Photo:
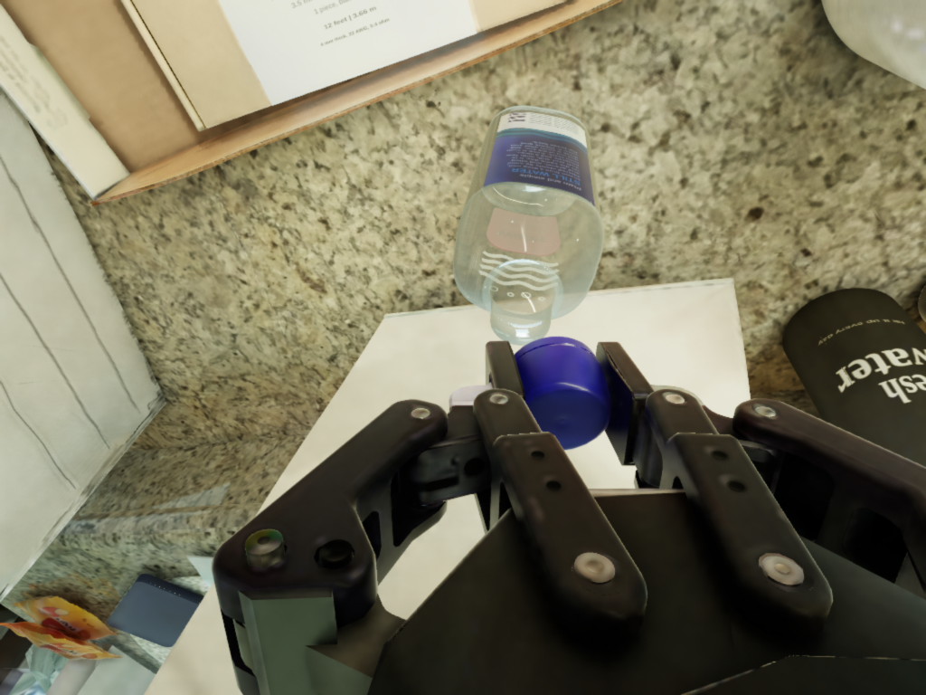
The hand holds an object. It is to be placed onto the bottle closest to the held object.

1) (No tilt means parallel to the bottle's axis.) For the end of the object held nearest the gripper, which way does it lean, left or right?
right
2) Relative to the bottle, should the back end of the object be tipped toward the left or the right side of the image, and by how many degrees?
Toward the left side, 8 degrees
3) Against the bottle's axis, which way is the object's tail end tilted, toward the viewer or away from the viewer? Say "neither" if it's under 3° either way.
neither
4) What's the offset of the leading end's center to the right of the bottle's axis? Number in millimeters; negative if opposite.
11.3
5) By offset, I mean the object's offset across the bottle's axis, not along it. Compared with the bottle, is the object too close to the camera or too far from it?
Too close
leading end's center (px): [551, 370]
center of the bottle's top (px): [520, 322]
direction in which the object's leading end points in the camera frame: [-0.02, -0.64, 0.77]
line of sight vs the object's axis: 43°
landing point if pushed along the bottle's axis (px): [551, 302]
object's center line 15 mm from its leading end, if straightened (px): [550, 403]
